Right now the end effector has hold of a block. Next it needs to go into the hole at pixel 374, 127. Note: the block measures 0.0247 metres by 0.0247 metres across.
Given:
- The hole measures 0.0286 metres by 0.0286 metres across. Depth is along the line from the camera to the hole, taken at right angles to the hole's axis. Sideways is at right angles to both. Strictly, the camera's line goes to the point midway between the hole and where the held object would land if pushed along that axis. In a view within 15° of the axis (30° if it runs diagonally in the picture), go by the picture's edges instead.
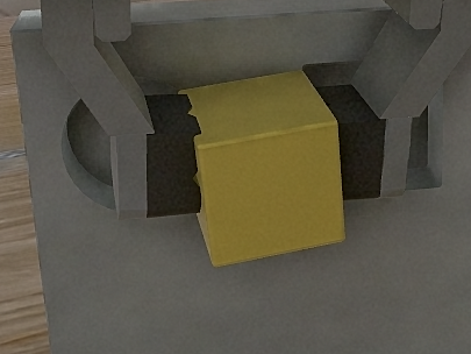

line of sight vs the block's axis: 28°
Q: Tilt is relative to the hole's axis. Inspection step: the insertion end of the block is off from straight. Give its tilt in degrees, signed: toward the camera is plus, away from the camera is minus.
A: 8°
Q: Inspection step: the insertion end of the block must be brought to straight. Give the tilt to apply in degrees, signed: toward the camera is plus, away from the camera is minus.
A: -8°
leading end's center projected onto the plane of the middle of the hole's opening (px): (245,132)
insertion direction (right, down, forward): [-0.13, -0.30, 0.95]
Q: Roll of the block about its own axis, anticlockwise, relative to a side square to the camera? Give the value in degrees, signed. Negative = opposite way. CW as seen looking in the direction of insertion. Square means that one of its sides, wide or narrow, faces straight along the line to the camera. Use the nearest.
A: -17
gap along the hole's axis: 2.6 mm
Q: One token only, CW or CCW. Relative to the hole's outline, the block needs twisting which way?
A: CW
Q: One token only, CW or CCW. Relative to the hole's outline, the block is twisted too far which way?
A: CCW
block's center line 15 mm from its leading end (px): (263,171)
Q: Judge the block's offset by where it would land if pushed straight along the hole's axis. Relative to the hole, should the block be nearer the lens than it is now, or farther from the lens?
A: Farther
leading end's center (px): (246,136)
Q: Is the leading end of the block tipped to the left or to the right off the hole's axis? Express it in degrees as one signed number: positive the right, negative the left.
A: -4
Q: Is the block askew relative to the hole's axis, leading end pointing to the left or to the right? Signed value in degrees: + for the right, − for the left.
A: -4
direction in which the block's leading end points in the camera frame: [-0.24, -0.39, 0.89]
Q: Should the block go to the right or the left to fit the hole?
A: It should go to the right.
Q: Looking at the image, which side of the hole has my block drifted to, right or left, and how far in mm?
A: Left, 23.9 mm
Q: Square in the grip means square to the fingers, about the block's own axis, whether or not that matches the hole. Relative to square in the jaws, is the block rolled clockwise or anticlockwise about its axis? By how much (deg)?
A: 7° anticlockwise
